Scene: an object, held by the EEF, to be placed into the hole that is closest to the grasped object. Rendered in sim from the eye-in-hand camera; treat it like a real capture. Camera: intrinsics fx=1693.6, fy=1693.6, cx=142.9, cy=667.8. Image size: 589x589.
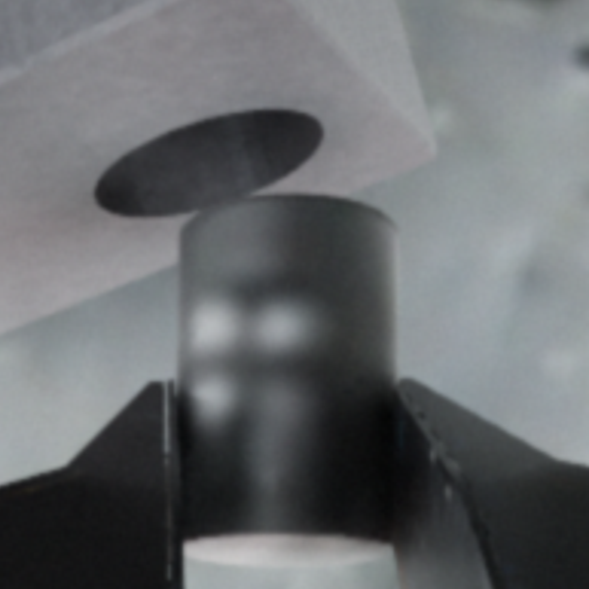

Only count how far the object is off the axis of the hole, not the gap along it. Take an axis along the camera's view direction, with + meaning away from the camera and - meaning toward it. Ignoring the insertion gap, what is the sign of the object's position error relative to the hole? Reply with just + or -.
-
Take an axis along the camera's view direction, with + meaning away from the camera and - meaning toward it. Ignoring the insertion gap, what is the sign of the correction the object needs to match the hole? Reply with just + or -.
+
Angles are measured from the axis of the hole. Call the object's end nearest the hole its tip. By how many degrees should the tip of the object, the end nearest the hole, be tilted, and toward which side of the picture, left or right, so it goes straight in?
15° to the left
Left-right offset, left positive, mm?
-4.7 mm
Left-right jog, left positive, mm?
4.7 mm
